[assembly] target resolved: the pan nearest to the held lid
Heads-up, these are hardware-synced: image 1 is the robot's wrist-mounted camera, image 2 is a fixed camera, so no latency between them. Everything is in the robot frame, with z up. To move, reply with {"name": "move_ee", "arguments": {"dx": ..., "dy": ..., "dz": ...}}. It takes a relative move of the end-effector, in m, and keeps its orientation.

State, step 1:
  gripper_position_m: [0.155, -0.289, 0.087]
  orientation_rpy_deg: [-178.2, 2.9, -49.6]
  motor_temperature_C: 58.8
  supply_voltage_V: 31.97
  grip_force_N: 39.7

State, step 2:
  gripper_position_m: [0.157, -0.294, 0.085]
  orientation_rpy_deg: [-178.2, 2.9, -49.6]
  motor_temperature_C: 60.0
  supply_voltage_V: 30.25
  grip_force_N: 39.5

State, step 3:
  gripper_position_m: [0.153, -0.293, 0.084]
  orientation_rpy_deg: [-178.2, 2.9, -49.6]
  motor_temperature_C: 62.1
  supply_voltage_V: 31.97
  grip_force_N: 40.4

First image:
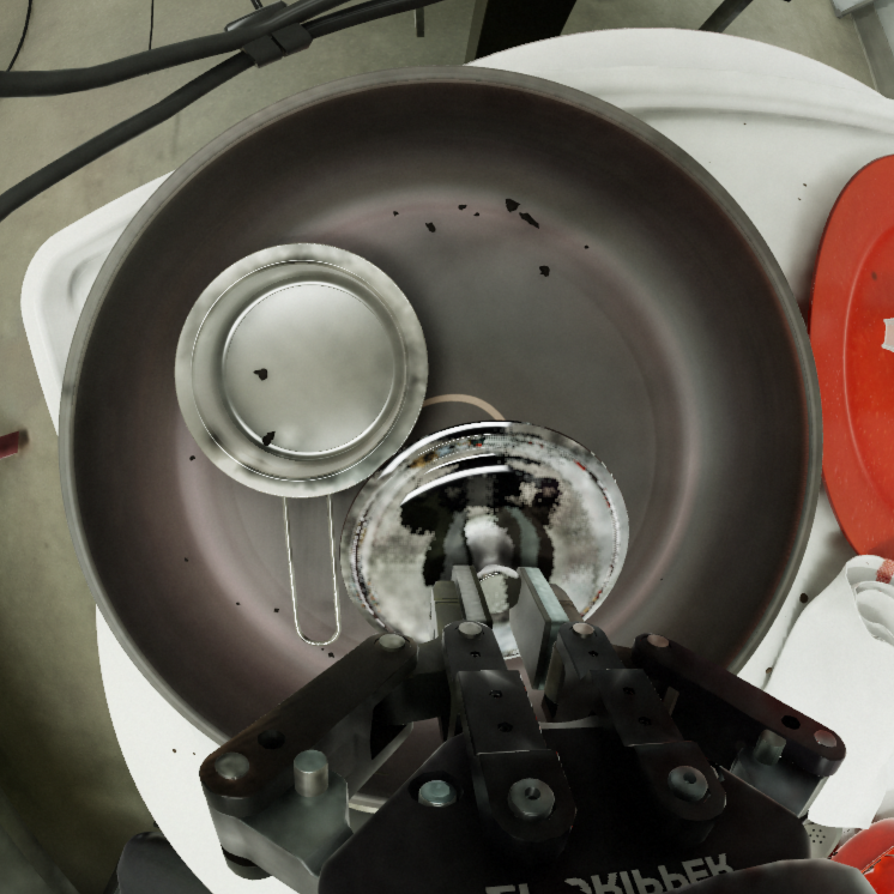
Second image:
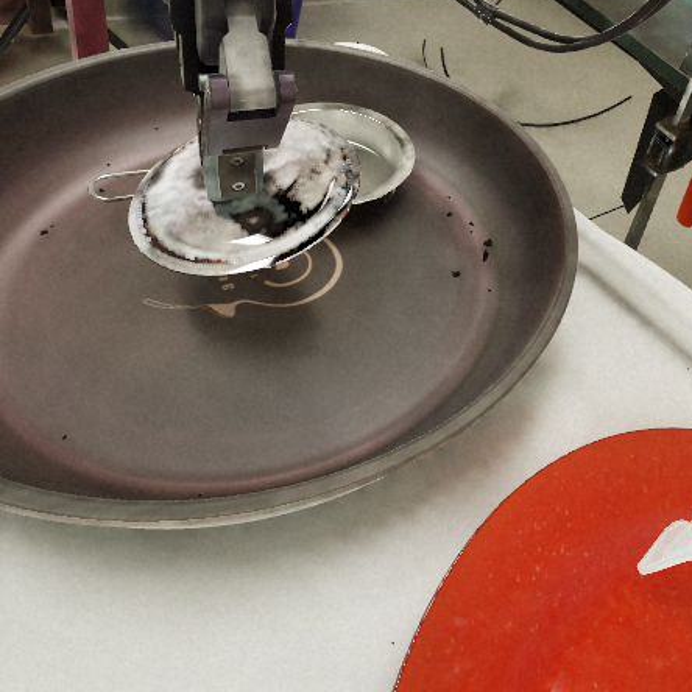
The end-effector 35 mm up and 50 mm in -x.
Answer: {"name": "move_ee", "arguments": {"dx": -0.050, "dy": 0.000, "dz": 0.035}}
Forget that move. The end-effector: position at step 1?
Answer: [0.155, -0.289, 0.087]
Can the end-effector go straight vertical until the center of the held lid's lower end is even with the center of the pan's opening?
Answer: {"name": "move_ee", "arguments": {"dx": 0.000, "dy": 0.000, "dz": -0.014}}
